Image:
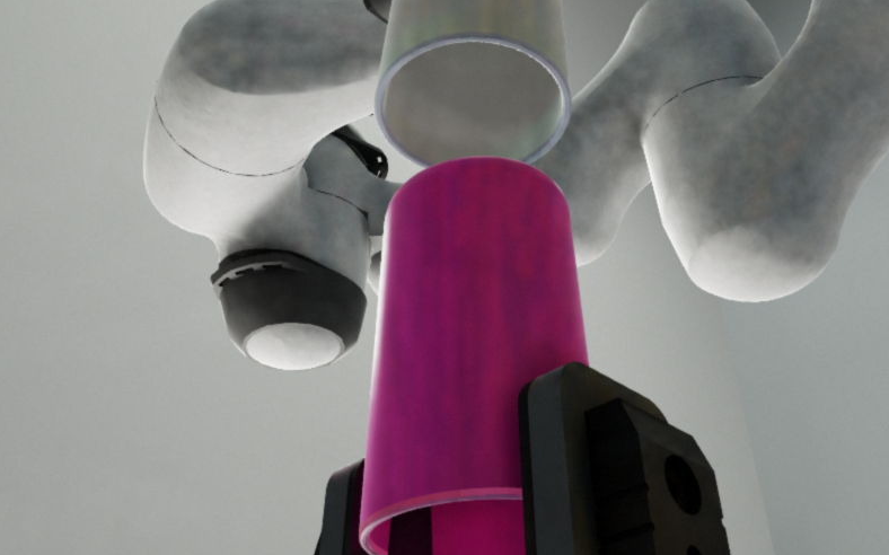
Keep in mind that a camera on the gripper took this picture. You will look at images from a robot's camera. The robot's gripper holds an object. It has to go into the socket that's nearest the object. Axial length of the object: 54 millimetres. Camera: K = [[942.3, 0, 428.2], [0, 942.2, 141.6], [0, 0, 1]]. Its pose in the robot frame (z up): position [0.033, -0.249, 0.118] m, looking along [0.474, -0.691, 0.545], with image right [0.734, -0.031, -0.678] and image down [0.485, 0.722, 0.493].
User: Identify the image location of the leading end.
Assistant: (476, 200)

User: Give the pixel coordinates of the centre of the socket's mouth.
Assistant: (472, 112)

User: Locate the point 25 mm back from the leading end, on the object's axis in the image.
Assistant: (486, 338)

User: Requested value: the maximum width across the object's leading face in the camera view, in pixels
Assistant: 166

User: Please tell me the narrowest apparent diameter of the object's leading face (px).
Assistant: 97

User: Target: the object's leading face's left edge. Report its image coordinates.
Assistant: (393, 204)

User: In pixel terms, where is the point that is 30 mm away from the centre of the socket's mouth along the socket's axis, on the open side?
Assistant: (473, 242)

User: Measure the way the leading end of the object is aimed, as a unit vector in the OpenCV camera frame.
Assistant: [-0.03, -0.77, 0.63]

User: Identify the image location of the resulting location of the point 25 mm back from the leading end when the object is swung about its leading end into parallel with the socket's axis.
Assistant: (477, 331)

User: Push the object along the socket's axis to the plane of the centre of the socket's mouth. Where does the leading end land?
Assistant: (474, 106)

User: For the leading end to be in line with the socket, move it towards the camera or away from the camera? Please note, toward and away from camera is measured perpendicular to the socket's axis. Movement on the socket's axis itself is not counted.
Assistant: away

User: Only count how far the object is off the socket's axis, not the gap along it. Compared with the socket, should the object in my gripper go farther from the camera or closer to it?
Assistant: It should go farther from the camera.

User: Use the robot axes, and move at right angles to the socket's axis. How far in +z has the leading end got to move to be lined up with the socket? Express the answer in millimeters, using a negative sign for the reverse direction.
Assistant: 1

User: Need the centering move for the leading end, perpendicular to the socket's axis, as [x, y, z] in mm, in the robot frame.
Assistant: [0.7, 0.0, 1.4]

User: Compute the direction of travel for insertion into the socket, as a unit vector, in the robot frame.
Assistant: [0.00, -1.00, 0.01]

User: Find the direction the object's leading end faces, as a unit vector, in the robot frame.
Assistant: [-0.10, -1.00, -0.02]

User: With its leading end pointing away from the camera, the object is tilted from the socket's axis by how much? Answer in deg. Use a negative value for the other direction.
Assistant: -5
